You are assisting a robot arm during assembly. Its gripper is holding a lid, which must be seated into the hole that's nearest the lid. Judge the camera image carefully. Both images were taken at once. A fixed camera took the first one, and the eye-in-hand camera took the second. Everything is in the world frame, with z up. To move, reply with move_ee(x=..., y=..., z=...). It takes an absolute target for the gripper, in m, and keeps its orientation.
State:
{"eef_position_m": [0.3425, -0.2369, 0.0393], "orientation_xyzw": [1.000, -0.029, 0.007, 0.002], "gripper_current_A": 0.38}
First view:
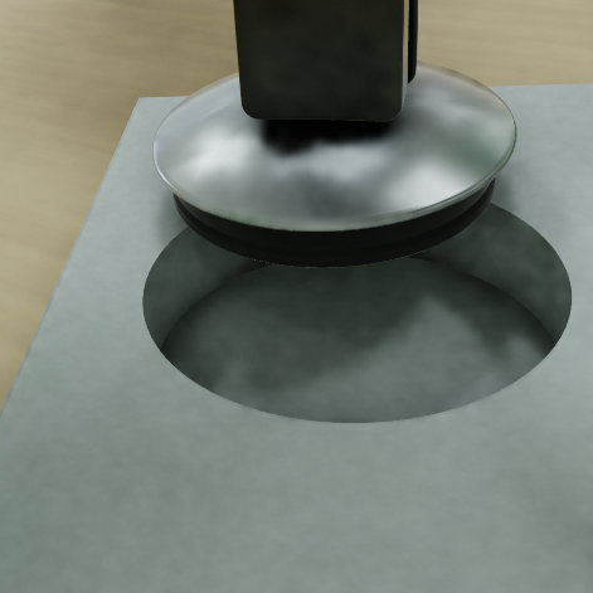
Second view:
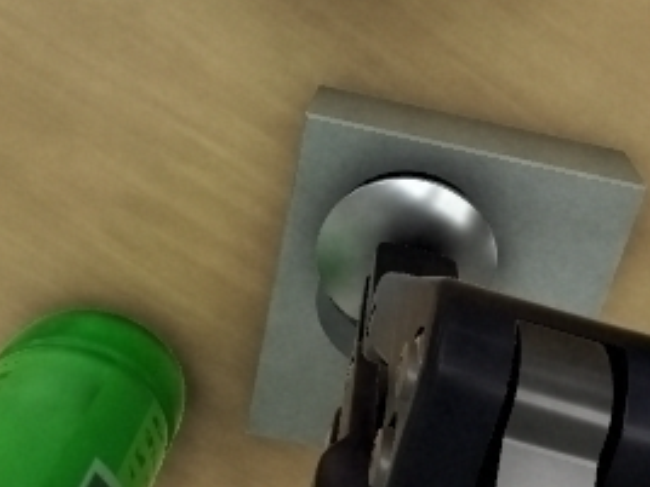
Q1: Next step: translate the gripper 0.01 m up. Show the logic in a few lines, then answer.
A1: Now at [0.3425, -0.2369, 0.0393]
Move by [0.0000, 0.0000, 0.0100]
x: 0.3425 + 0.0000 = 0.3425
y: -0.2369 + 0.0000 = -0.2369
z: 0.0393 + 0.0100 = 0.0493
Answer: move_ee(x=0.3425, y=-0.2369, z=0.0493)

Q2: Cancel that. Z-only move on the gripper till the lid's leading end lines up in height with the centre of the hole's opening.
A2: move_ee(x=0.3425, y=-0.2369, z=0.0378)
